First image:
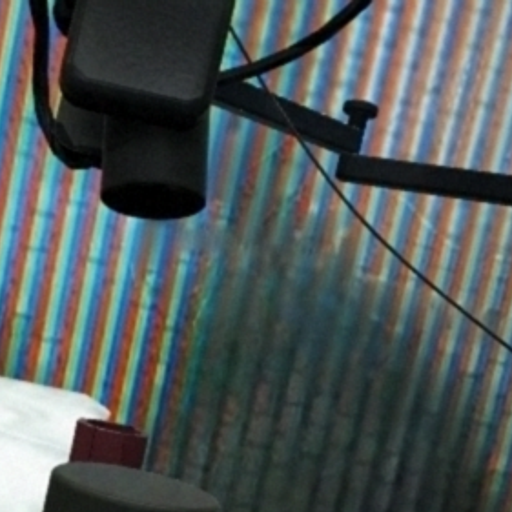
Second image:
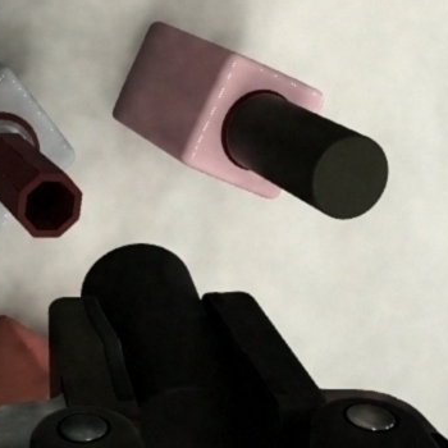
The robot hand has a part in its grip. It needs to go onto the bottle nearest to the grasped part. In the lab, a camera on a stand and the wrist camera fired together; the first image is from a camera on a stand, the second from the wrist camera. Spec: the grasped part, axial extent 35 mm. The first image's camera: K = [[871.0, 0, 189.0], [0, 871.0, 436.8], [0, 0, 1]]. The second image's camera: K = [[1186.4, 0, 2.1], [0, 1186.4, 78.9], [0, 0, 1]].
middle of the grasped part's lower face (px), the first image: (153, 202)
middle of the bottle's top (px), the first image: (114, 427)
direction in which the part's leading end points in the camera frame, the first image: [-0.04, 1.00, -0.08]
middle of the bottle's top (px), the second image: (49, 205)
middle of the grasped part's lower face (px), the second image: (136, 291)
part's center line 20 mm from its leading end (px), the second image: (161, 371)
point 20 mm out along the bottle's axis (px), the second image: (90, 244)
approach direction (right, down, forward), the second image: [-0.29, -0.22, 0.93]
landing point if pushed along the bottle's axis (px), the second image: (54, 213)
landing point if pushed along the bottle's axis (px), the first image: (105, 426)
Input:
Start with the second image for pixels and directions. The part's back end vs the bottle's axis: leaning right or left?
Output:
left
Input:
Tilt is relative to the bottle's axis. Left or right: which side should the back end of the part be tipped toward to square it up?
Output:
Right
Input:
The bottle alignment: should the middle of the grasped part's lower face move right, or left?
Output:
left
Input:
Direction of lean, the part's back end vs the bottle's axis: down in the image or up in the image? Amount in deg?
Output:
down, 9°
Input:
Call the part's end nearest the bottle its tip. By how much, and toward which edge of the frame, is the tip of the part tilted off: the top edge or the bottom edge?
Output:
9° toward the top edge
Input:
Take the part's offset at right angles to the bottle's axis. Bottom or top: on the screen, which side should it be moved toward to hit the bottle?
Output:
top
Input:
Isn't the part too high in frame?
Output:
No
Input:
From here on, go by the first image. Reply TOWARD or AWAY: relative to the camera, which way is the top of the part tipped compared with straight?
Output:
AWAY
